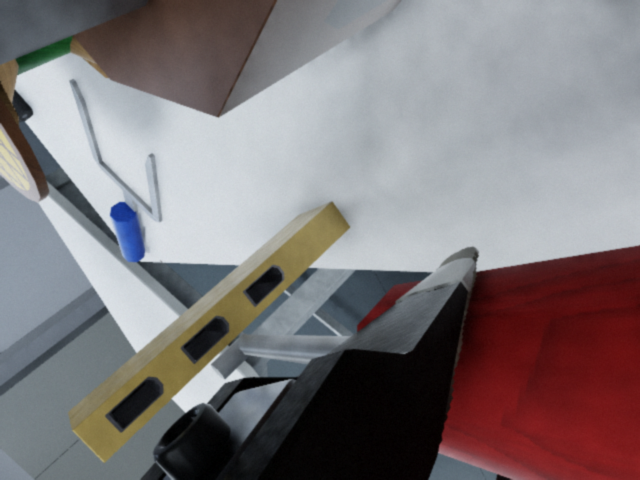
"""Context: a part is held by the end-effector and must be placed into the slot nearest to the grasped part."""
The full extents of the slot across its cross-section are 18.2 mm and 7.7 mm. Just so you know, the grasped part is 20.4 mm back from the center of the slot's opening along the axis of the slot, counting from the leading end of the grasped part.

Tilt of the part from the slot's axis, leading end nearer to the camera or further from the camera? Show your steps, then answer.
If it were straight, the part would be seen about 21° from end-on
It's seen about 15° from end-on
Its back end leans 21 - 15 = 6° nearer to the camera, so its leading end points further from the camera
Answer: Further
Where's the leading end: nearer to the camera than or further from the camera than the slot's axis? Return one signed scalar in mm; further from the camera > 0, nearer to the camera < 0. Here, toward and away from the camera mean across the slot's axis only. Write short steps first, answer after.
Leading end at (233, 354), slot at (207, 337)
Gap along the axis ≈ 20.4 mm
Pushed straight in, it lands at (215, 350)
Its miss has a component of 10.9 px further from the camera
Scale that way ≈ 2.4 px/mm
Offset = 10.9 / 2.4 = 4.5 mm
Answer: 4.5
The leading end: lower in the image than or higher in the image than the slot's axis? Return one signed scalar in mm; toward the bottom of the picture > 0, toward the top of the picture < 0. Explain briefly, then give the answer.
Leading end at (233, 354), slot at (207, 337)
Gap along the axis ≈ 20.4 mm
Pushed straight in, it lands at (215, 350)
Its miss has a component of 11.7 px toward the bottom of the picture
Scale that way ≈ 2.56 px/mm
Offset = 11.7 / 2.56 = 4.6 mm
Answer: 4.6
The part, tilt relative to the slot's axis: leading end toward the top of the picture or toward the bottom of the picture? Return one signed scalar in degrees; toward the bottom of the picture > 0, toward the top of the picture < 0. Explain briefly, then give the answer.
Leading end at (233, 354)
50 mm back along its center line: (281, 362)
If it were straight, that would be at (297, 366)
The difference has a component of 2.0 px toward the top of the picture
At about 3.83 px/mm, that's 2.0 / 3.83 = 0.5 mm
Its back end leans asin(0.5 / 50) = 1° that way, so its leading end points toward the bottom of the picture
Answer: 1
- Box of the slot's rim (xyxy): [185, 318, 226, 360]
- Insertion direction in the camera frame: [-0.51, 0.15, 0.85]
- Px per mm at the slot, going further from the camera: 2.4
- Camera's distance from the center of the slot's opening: 19.2 cm
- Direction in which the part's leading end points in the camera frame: [-0.43, 0.18, 0.88]
